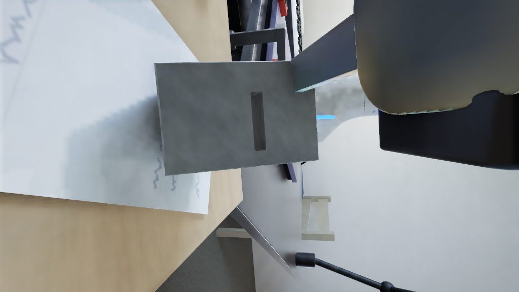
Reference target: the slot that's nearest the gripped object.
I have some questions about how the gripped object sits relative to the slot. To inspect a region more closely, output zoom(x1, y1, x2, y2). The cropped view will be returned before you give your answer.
zoom(230, 0, 470, 240)
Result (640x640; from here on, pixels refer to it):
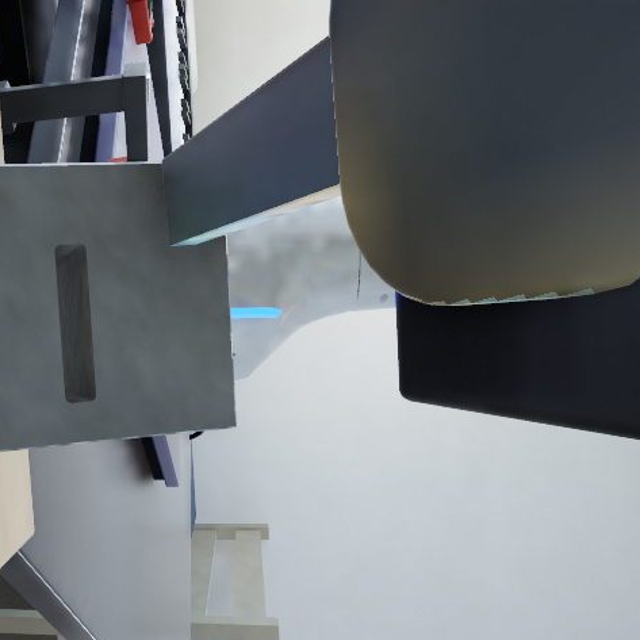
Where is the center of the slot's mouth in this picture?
(75, 323)
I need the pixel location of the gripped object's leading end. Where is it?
(179, 202)
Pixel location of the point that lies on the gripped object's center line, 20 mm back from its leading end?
(280, 147)
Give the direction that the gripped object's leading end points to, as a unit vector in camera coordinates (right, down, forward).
[-0.21, -0.07, 0.97]
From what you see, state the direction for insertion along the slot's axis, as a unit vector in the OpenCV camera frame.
[-0.21, -0.06, 0.98]
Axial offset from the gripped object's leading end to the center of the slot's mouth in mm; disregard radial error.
Unclear from nearly end-on: roughly 19 to 30 mm. A side view would settle it.
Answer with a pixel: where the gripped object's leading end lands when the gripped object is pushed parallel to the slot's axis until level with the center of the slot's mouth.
(110, 241)
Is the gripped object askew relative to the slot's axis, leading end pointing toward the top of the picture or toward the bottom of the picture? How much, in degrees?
1° up
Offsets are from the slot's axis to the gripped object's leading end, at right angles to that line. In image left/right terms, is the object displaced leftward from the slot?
No
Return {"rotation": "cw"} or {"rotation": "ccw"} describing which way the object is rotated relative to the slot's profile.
{"rotation": "ccw"}
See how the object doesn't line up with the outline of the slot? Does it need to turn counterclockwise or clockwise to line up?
clockwise
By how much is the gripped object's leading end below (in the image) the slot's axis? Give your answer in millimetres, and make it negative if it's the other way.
-11
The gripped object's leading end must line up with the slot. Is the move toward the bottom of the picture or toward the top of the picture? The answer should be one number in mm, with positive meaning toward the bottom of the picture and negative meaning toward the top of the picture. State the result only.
11
